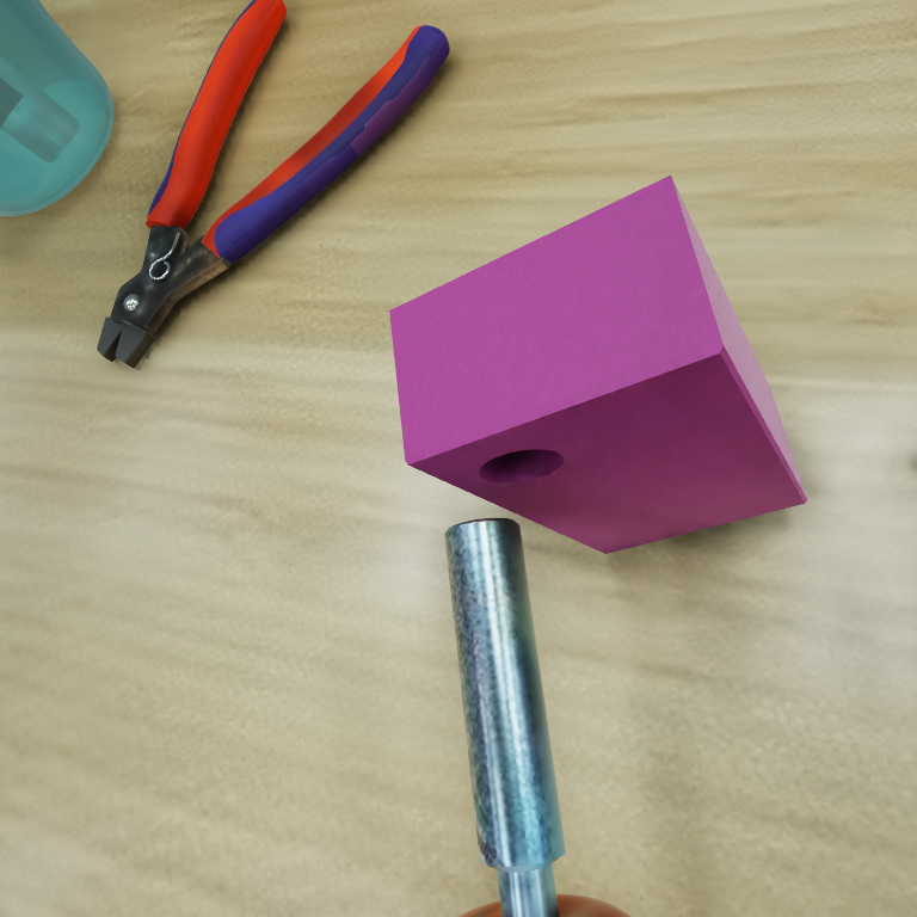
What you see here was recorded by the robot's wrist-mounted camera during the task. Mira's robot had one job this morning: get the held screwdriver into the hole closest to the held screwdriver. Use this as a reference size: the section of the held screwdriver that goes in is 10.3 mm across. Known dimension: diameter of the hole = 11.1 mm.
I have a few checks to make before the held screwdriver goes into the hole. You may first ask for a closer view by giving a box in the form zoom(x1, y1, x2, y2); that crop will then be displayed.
zoom(270, 450, 680, 860)
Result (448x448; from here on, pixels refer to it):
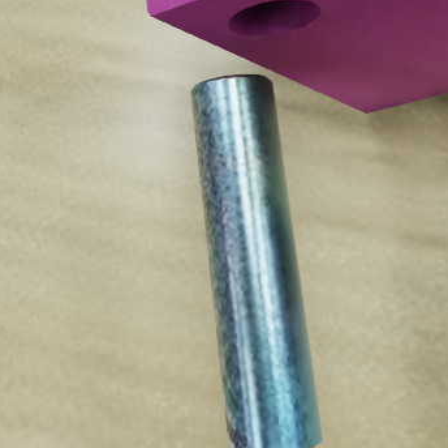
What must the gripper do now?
Tilt the held screwdriver's rear end 4° closer to the camera, pivoting on its leading end. Move the held screwdriver 6 mm right and 6 mm closer to the camera. Then slide it straight in.
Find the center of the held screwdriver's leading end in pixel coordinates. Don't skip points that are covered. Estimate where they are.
(230, 83)
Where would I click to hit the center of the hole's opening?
(274, 18)
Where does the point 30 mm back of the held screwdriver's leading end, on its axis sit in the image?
(263, 343)
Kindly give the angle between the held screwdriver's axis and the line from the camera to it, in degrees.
77°
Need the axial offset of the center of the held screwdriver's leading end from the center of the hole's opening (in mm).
5 mm
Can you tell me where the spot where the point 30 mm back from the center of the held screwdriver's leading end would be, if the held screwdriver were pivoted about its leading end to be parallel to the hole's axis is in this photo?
(268, 344)
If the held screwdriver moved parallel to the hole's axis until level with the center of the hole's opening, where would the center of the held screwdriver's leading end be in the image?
(225, 44)
